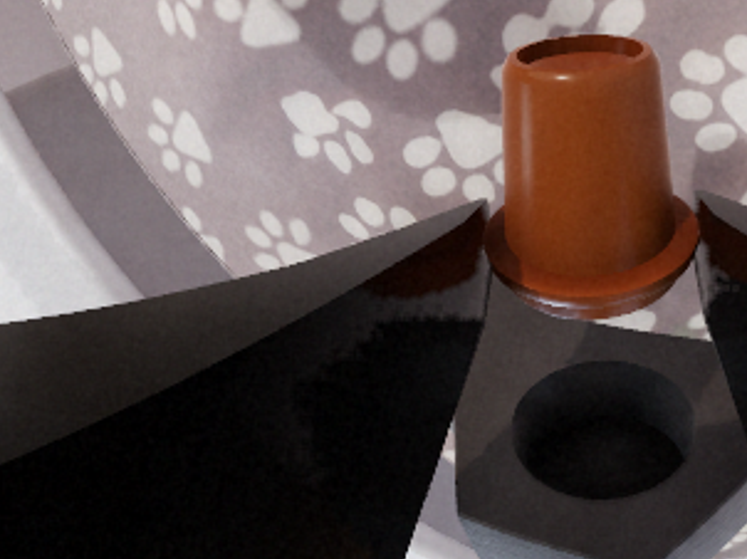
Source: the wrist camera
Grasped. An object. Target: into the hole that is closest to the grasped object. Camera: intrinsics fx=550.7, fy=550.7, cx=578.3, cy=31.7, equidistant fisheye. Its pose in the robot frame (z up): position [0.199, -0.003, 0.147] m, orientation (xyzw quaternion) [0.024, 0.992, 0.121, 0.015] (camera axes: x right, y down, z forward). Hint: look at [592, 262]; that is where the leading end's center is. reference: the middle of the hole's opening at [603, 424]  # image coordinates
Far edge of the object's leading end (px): [590, 216]
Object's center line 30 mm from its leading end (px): [580, 69]
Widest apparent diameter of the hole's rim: 185 px
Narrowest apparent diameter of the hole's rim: 139 px
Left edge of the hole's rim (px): [511, 425]
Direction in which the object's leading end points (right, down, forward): [0.06, 0.97, 0.22]
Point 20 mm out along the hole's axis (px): [599, 352]
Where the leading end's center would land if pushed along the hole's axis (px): [599, 403]
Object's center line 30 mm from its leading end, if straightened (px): [582, 70]
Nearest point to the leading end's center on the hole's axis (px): [596, 284]
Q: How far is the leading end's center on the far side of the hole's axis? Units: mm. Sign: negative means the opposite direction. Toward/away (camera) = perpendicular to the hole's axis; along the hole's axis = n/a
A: 5
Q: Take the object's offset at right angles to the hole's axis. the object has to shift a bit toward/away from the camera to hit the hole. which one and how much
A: toward, 5 mm
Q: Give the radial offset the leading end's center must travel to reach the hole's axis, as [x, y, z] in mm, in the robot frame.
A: [-0.5, 0.0, 5.0]
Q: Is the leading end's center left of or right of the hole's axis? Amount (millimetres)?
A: 0 mm
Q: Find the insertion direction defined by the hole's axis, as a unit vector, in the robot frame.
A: [0.00, 1.00, 0.00]
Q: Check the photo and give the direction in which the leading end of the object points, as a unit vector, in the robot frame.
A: [-0.01, 1.00, 0.01]
